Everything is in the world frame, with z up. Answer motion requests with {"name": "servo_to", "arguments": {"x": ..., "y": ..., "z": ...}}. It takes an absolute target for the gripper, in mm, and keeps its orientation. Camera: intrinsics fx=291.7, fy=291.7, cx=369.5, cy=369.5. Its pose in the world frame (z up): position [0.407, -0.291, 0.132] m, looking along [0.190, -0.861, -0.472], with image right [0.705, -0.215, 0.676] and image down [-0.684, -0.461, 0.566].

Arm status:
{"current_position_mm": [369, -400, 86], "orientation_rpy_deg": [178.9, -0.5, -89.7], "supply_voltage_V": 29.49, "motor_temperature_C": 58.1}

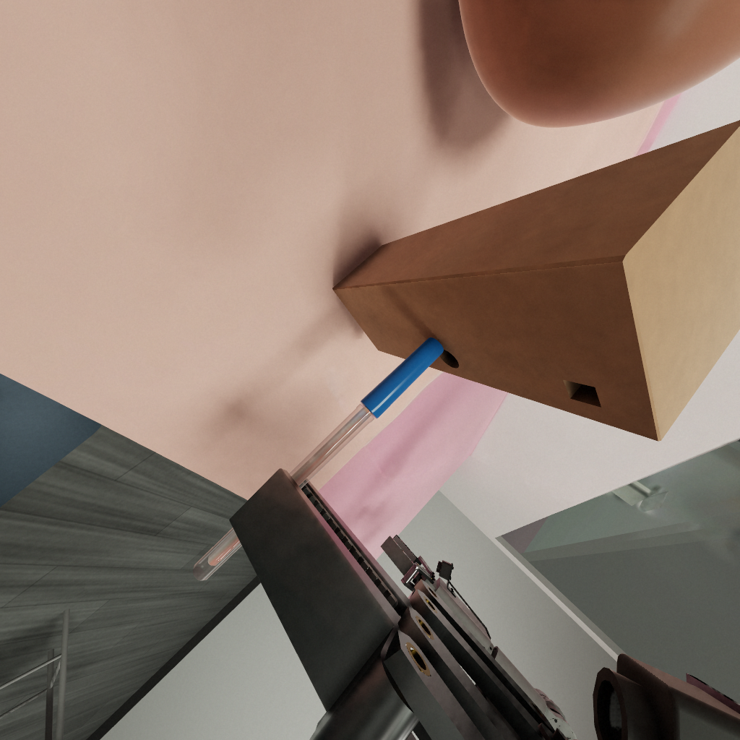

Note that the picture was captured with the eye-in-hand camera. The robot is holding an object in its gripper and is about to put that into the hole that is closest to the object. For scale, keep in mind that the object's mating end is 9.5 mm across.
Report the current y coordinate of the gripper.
-400 mm

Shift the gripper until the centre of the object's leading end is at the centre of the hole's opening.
{"name": "servo_to", "arguments": {"x": 369, "y": -406, "z": 92}}
